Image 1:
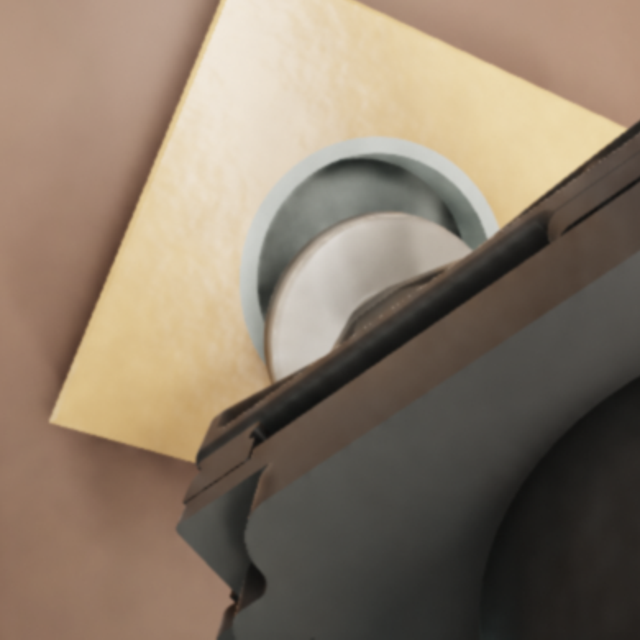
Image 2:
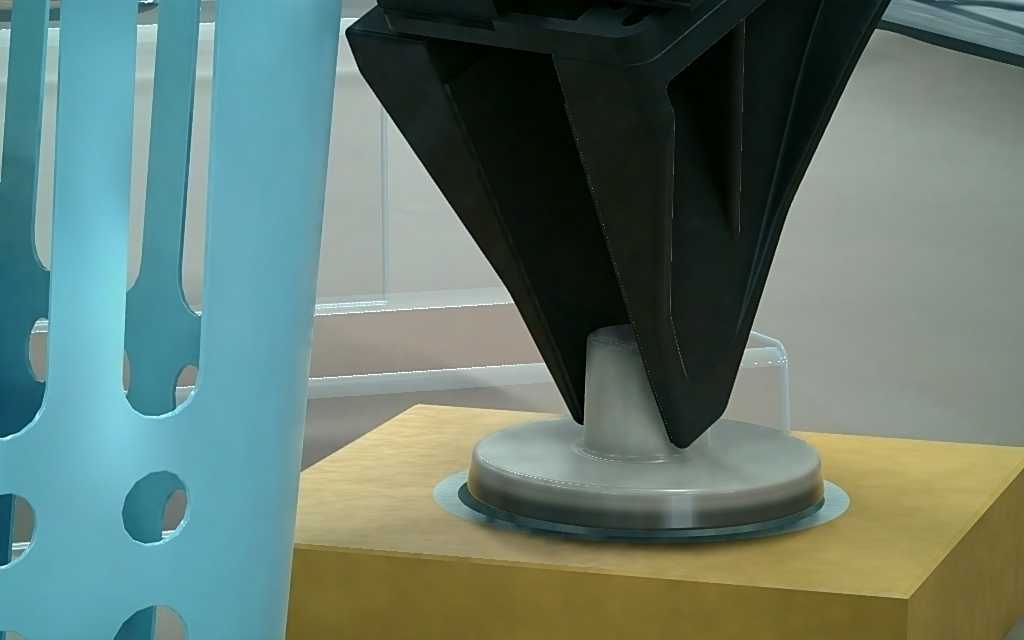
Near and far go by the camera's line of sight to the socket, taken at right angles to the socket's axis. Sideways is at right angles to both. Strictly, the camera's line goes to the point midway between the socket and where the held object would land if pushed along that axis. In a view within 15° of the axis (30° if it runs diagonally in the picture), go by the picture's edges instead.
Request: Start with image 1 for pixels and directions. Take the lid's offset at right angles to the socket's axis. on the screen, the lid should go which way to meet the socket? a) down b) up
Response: b
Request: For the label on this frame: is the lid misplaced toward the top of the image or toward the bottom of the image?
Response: Bottom
